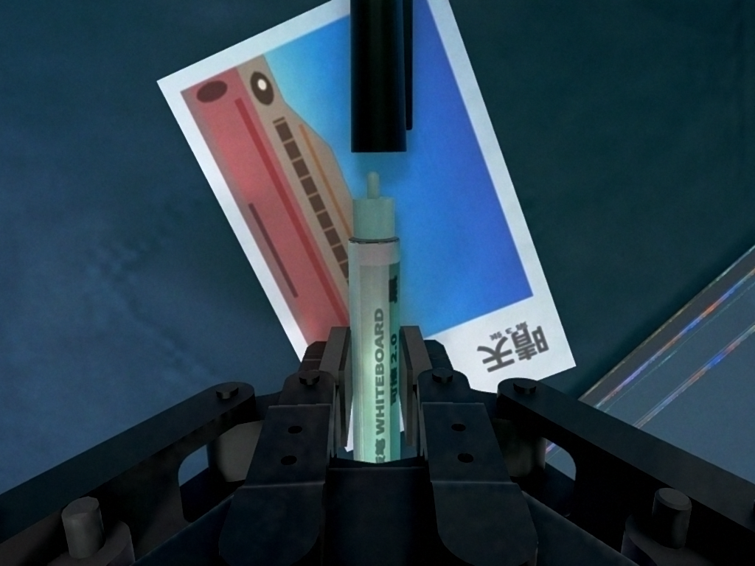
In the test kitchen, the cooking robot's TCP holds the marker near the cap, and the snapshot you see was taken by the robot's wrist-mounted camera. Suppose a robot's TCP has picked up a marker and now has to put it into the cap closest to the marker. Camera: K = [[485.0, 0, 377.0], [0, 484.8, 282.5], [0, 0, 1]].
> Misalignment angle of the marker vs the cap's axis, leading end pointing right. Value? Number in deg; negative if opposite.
0
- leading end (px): (373, 171)
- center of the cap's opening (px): (378, 152)
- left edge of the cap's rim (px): (354, 152)
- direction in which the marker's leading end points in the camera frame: [-0.01, -0.97, -0.25]
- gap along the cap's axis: 5.4 mm
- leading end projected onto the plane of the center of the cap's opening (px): (372, 152)
